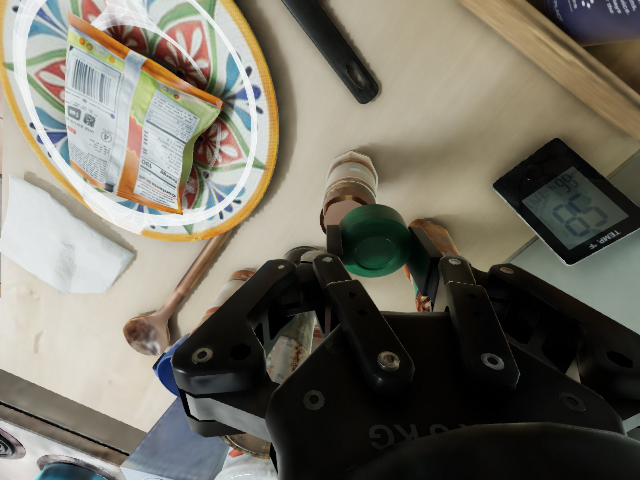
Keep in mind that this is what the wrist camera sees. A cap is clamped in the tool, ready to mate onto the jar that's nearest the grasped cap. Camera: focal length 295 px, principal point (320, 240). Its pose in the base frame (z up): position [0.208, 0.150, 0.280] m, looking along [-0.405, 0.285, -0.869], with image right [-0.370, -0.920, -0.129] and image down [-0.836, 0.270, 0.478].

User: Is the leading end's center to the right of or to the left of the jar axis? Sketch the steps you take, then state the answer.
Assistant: Leading end at (371, 233), jar at (346, 221)
Gap along the axis ≈ 17.9 mm
Pushed straight on, it lands at (370, 220)
Its miss has a component of 24.2 px to the right
Scale that way ≈ 1.57 px/mm
Offset = 24.2 / 1.57 = 15.4 mm
=> right
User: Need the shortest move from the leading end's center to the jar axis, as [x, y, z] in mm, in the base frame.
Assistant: [4.5, 14.8, 0.0]
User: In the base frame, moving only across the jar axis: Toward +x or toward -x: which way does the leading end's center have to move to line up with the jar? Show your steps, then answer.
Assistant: Move to the right ≈ -15.4 mm, along [-0.35, -0.94, 0.00]
Move further from the camera ≈ 0.9 mm, along [-0.94, 0.35, 0.00]
x: -15.4 × -0.35 + 0.9 × -0.94 = 4.5 mm
=> +x
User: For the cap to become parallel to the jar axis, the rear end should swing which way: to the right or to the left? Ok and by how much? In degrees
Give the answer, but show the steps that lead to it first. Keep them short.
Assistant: Leading end at (371, 233)
10 mm back along its center line: (373, 244)
If it were straight, that would be at (371, 241)
The difference has a component of 1.9 px to the right
At about 1.82 px/mm, that's 1.9 / 1.82 = 1.0 mm
Its rear end leans asin(1.0 / 10) = 6° that way, so its leading end points to the left
=> left, 6°
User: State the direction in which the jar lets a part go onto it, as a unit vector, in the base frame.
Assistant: [0.00, 0.00, -1.00]
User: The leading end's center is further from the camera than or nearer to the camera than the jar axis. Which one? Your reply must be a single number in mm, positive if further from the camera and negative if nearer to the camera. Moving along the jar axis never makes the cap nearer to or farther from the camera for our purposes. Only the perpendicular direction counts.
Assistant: -0.9
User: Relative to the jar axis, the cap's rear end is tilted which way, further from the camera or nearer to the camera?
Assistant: further
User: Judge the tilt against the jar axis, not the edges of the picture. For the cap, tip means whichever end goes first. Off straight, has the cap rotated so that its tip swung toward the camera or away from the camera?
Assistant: Toward the camera
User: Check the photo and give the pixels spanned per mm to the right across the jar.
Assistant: 1.6
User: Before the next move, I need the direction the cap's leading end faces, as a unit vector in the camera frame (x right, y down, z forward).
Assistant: [0.02, -0.60, 0.80]
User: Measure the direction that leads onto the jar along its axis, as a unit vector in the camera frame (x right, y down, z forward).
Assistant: [0.13, -0.48, 0.87]
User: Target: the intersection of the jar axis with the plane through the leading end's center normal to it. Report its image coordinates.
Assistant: (344, 234)
